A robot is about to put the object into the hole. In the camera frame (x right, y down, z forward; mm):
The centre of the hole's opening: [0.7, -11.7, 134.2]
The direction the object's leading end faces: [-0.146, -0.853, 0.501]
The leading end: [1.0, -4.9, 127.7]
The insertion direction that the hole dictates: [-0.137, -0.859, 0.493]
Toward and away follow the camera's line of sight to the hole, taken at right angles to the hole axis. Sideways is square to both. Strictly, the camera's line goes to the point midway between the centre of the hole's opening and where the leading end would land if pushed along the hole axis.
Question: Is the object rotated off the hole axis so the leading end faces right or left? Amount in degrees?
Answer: 1° left
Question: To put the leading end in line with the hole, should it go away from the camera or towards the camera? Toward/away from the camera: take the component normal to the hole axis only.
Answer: Away
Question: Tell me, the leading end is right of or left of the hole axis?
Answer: Left
